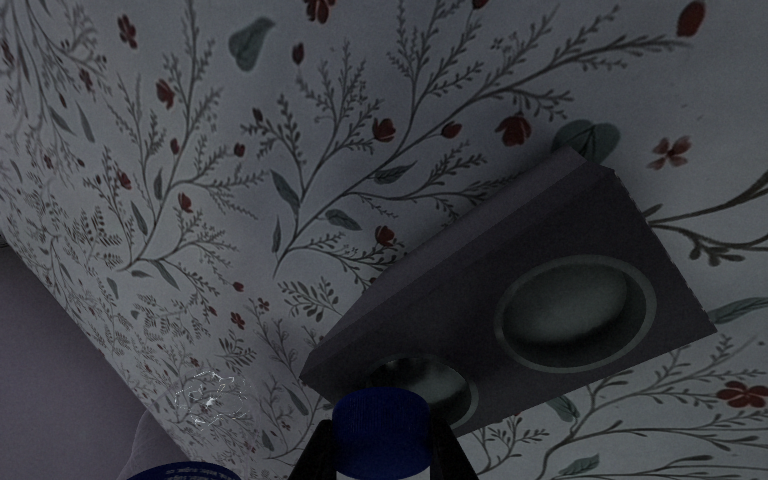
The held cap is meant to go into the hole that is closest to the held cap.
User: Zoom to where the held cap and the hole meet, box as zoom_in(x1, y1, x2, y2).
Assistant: zoom_in(220, 180, 520, 480)
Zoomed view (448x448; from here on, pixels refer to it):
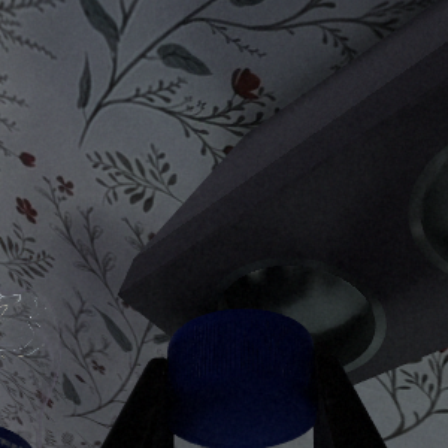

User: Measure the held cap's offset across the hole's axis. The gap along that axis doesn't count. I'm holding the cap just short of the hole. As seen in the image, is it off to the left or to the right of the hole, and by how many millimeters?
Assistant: To the left, 11.0 mm

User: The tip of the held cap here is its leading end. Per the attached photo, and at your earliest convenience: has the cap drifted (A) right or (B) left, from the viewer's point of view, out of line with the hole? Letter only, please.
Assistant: B

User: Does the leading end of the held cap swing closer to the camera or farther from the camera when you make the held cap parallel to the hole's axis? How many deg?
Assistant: 7° farther
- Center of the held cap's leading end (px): (240, 350)
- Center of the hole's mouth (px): (294, 323)
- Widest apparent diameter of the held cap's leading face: 146 px
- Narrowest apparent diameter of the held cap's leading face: 77 px
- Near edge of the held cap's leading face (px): (242, 308)
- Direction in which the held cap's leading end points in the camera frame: [-0.03, -0.53, 0.85]
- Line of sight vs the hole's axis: 53°
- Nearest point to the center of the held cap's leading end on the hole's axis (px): (294, 355)
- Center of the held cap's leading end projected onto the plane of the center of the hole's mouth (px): (244, 319)
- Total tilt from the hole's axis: 11°
